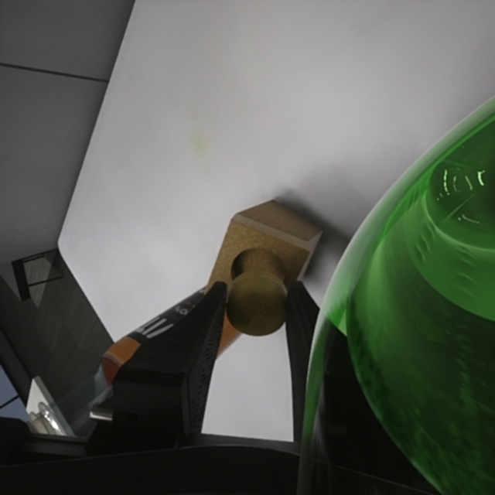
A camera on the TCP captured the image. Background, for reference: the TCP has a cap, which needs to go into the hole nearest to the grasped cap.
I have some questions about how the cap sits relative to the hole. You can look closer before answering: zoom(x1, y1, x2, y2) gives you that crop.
zoom(210, 230, 320, 340)
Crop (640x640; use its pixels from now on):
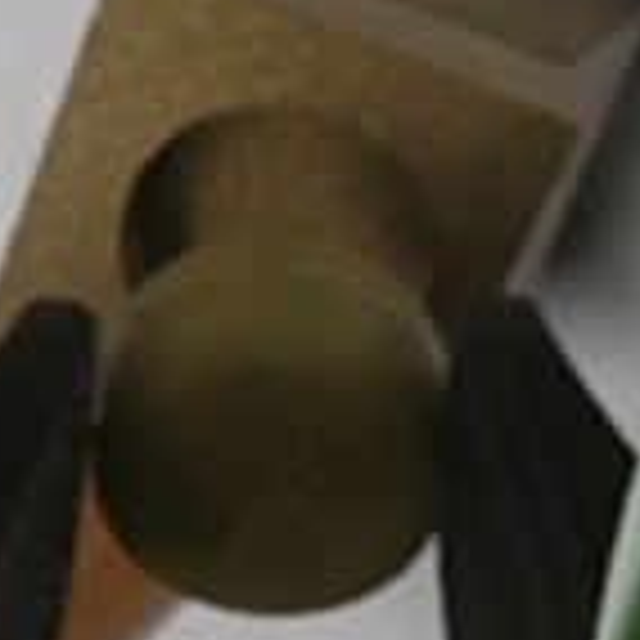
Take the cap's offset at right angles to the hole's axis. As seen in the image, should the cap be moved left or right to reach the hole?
Left
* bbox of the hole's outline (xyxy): [119, 103, 433, 391]
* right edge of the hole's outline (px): [431, 281]
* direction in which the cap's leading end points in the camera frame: [0.07, -0.47, 0.88]
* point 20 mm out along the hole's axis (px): [258, 334]
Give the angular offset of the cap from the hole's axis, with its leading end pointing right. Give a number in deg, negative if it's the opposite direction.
-4.0
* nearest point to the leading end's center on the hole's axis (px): [250, 372]
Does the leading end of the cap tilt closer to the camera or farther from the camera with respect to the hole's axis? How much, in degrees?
closer, 9.2°
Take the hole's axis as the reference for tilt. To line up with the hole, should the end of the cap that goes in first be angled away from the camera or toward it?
away
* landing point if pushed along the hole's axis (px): [295, 253]
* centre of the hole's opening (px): [274, 251]
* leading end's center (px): [274, 374]
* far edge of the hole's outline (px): [249, 388]
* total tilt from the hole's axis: 10.0°
